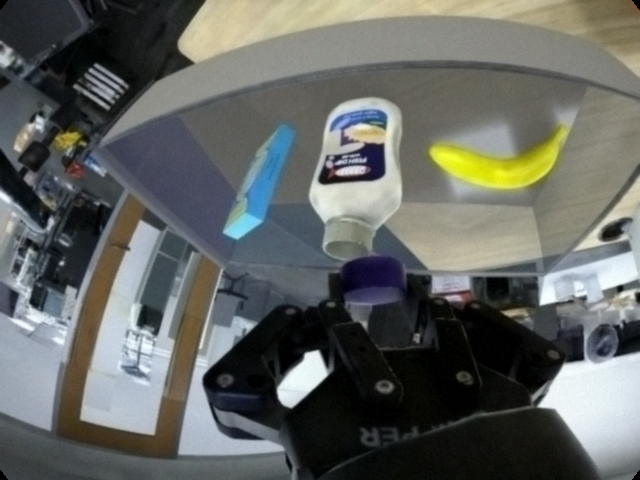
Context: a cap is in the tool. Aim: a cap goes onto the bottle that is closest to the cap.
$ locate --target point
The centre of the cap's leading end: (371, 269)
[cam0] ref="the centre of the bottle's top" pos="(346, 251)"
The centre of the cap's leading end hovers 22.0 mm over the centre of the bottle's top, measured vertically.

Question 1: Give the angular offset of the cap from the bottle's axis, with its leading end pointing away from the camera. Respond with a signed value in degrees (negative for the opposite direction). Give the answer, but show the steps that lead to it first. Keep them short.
Leading end at (371, 269)
10 mm back along its center line: (372, 284)
If it were straight, that would be at (370, 284)
The difference has a component of 0.0 px toward the camera
At about 0.53 px/mm, that's 0.0 / 0.53 = 0.0 mm
Its back end leans asin(0.0 / 10) = 0° that way
Final answer: 0
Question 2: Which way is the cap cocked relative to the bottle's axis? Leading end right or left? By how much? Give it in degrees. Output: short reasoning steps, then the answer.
Leading end at (371, 269)
10 mm back along its center line: (372, 284)
If it were straight, that would be at (370, 284)
The difference has a component of 2.7 px right
At about 1.66 px/mm, that's 2.7 / 1.66 = 1.6 mm
Its back end leans asin(1.6 / 10) = 9° that way, so its leading end points left
Final answer: 9° left
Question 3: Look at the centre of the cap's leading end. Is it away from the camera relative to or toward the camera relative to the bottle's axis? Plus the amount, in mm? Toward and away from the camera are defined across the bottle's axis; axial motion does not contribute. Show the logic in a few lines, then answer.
Leading end at (371, 269), bottle at (346, 251)
Gap along the axis ≈ 22.0 mm
Pushed straight on, it lands at (374, 237)
Its miss has a component of 16.5 px toward the camera
Scale that way ≈ 0.64 px/mm
Offset = 16.5 / 0.64 = 25.8 mm
Final answer: 25.8 mm toward
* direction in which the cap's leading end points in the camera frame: [0.01, -0.89, 0.46]
